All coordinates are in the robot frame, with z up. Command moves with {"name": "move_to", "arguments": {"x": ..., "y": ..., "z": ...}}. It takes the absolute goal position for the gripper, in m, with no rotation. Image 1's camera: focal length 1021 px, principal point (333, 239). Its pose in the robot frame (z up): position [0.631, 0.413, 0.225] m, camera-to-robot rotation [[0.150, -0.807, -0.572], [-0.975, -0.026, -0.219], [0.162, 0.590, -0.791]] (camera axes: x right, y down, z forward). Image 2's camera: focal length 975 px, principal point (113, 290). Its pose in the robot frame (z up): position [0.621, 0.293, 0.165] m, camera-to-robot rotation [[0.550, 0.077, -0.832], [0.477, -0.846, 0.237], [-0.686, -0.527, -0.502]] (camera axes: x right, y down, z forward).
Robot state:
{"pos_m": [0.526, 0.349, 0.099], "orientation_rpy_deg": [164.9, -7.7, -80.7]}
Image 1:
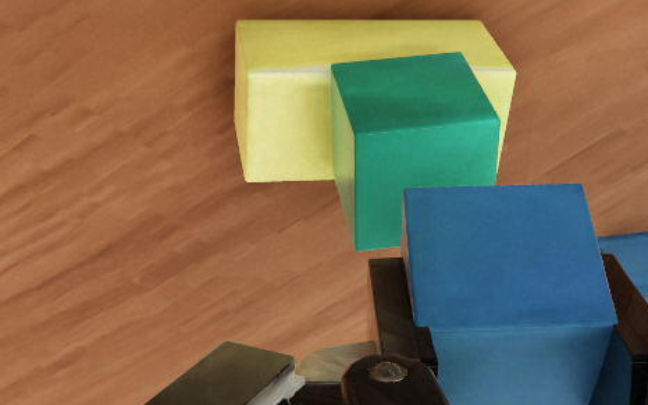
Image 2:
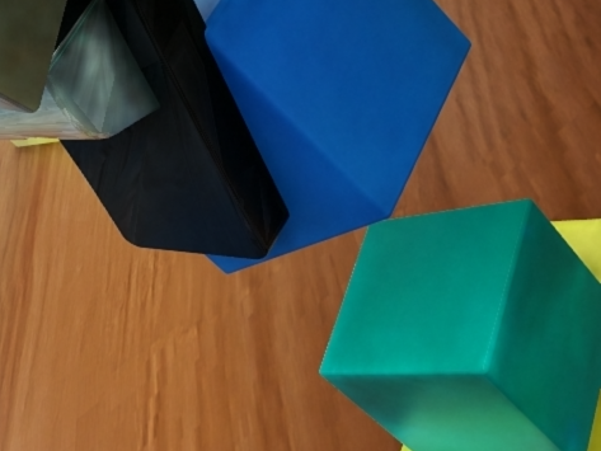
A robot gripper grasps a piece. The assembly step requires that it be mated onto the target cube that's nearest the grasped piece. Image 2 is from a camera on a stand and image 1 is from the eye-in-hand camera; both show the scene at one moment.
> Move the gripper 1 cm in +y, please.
{"name": "move_to", "arguments": {"x": 0.526, "y": 0.359, "z": 0.099}}
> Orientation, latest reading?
[164.9, -7.7, -80.7]
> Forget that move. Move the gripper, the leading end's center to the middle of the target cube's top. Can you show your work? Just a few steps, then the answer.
Now at [0.526, 0.349, 0.099]
Move by [-0.009, 0.001, -0.031]
x: 0.526 - 0.009 = 0.517
y: 0.349 + 0.001 = 0.350
z: 0.099 - 0.031 = 0.068
Answer: {"name": "move_to", "arguments": {"x": 0.517, "y": 0.350, "z": 0.068}}
